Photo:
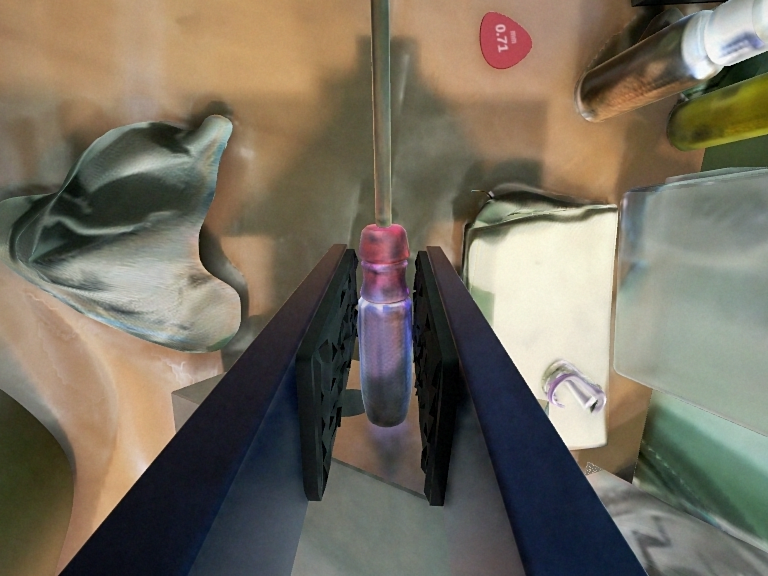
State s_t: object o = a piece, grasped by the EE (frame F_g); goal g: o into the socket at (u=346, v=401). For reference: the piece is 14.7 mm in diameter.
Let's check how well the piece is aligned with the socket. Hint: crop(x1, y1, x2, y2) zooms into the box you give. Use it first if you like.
crop(250, 240, 580, 570)
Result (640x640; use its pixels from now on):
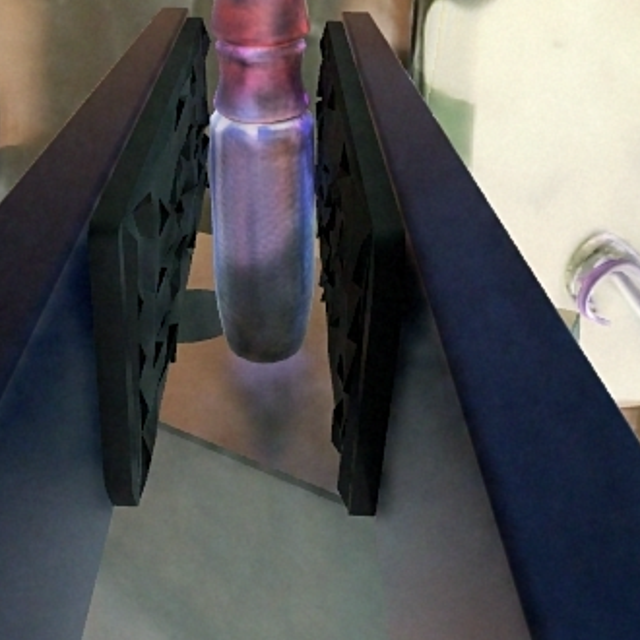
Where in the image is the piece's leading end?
[265, 340]
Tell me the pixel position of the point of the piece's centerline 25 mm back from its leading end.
[263, 198]
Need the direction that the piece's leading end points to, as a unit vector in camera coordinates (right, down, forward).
[0.02, 0.93, 0.36]
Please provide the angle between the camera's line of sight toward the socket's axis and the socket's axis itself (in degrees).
64
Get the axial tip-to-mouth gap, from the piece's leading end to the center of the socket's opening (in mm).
1.4
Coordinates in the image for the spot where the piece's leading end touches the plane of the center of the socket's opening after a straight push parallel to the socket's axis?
[265, 349]
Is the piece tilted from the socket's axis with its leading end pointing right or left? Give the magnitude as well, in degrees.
0 degrees
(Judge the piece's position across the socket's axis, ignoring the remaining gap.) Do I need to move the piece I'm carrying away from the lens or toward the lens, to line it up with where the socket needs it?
I need to move it away from the lens.
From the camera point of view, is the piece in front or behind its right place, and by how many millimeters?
In front, 13.3 mm
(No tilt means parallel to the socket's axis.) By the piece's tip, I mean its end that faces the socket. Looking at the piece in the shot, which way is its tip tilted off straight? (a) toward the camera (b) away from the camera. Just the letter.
b
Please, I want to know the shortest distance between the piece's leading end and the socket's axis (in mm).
18.3
